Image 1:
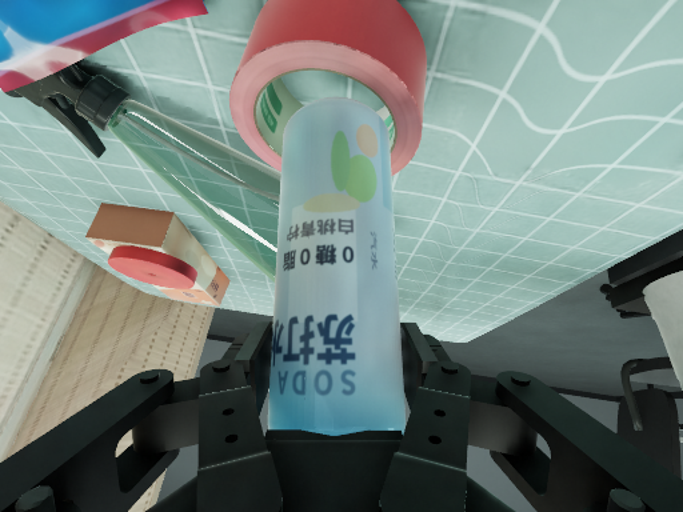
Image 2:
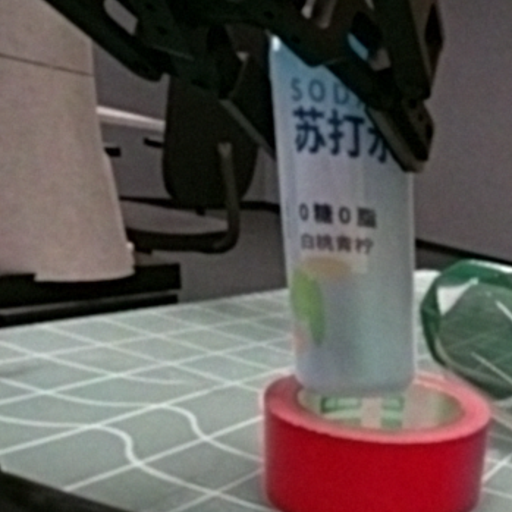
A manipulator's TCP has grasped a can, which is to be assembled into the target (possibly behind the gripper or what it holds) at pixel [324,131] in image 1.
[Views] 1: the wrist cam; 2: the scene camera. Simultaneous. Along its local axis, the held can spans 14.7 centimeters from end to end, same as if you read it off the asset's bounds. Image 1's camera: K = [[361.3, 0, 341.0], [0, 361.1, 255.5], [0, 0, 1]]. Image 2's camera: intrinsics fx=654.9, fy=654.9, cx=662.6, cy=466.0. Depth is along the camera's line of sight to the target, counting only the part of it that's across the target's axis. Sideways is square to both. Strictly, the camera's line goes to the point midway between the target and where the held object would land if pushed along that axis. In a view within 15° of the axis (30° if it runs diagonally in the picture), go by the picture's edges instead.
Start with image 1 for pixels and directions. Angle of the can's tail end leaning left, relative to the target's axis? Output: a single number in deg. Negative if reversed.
-10

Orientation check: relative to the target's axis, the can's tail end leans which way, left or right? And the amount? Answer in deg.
10° right

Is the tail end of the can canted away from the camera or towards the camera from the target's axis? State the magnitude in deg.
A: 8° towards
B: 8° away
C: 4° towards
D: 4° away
D

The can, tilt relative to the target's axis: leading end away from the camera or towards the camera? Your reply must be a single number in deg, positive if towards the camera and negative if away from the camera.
+4

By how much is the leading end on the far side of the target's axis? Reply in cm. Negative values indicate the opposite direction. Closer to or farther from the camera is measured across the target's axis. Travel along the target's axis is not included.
-1.17

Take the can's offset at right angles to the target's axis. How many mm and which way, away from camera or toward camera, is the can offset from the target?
11.7 mm toward the camera.
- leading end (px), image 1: (336, 127)
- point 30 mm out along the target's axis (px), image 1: (314, 177)
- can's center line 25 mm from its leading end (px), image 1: (336, 171)
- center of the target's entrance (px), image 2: (384, 400)
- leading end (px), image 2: (358, 390)
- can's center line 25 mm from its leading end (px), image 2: (356, 336)
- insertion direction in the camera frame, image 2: [-0.22, 0.90, 0.37]
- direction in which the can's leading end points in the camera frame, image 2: [-0.08, 0.96, 0.27]
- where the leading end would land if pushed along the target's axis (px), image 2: (358, 402)
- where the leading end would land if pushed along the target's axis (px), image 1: (338, 118)

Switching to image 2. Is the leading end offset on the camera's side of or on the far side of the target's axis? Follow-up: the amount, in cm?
0.61 cm to the camera's side

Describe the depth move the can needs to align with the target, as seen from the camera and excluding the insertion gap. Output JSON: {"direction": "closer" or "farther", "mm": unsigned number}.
{"direction": "farther", "mm": 6.1}
